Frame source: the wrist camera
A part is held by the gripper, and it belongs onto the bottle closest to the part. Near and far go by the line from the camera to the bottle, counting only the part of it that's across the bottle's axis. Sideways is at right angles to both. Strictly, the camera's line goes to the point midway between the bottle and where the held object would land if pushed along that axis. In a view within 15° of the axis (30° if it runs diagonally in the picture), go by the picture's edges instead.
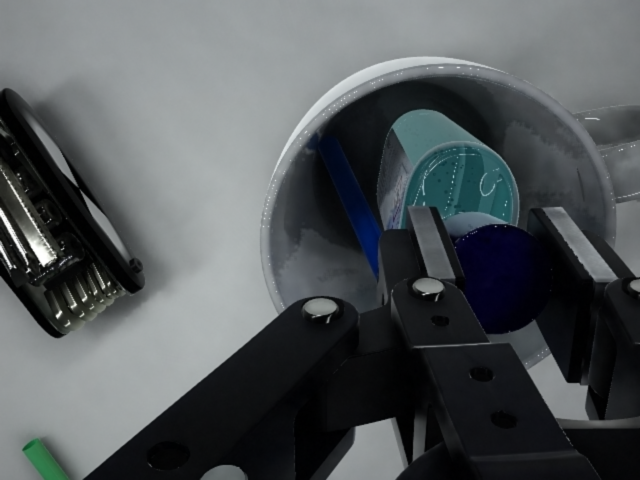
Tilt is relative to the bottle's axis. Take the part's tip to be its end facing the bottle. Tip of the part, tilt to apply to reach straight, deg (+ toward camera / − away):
7°
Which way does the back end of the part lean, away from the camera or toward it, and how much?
Toward the camera, 7 degrees.
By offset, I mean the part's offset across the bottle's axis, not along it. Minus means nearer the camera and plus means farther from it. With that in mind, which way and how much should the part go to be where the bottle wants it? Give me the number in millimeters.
+2.0 mm
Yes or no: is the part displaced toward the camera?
Yes
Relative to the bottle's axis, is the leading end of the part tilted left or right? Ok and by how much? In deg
Left, 5 deg
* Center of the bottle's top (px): x=461, y=244
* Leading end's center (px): x=471, y=258
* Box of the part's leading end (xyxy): [424, 211, 517, 304]
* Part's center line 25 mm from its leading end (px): x=496, y=279
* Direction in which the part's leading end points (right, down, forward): [0.00, -0.14, 0.99]
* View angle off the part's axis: 15 deg
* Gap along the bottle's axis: 17.1 mm
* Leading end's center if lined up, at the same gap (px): x=474, y=265
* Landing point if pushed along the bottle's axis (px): x=458, y=237
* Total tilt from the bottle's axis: 9 deg
